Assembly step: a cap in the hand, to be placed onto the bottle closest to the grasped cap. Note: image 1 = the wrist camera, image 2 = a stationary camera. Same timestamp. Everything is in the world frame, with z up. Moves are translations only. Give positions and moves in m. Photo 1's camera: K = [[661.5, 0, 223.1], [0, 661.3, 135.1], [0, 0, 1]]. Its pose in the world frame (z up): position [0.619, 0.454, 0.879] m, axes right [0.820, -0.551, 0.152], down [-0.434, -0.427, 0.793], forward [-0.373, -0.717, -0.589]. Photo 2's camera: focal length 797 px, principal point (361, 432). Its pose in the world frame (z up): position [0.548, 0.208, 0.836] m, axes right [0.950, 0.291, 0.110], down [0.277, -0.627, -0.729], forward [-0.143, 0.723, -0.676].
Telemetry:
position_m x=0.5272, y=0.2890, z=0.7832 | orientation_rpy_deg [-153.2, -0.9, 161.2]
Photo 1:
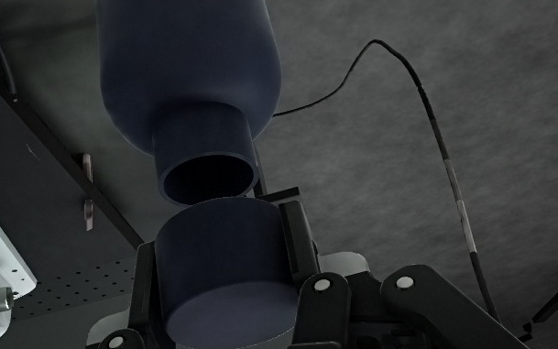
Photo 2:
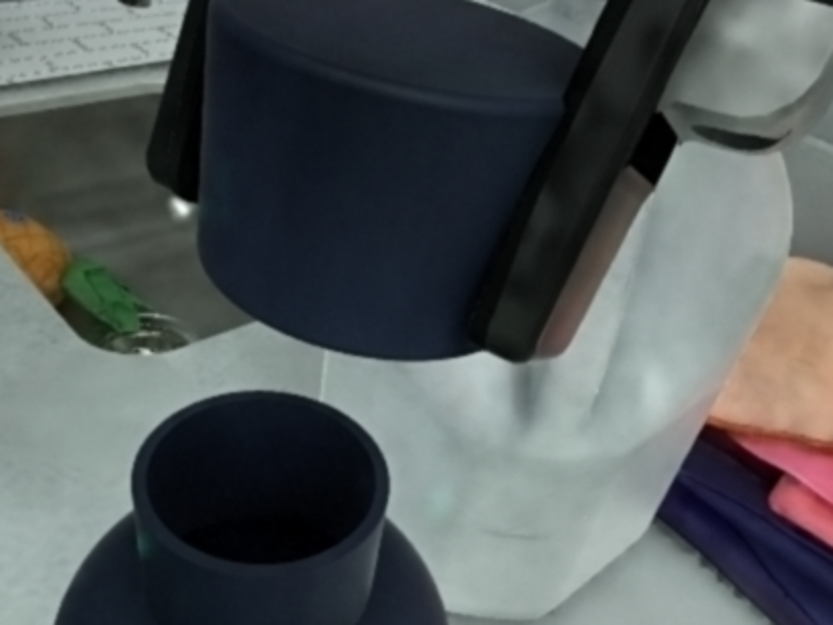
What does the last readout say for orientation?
[-153.2, -0.9, 161.2]

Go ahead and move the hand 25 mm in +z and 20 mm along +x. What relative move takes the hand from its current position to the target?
x=0.0200, y=0.0000, z=0.0250

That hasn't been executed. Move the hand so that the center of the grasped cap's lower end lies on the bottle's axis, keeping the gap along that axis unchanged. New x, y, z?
x=0.5189, y=0.2771, z=0.7832
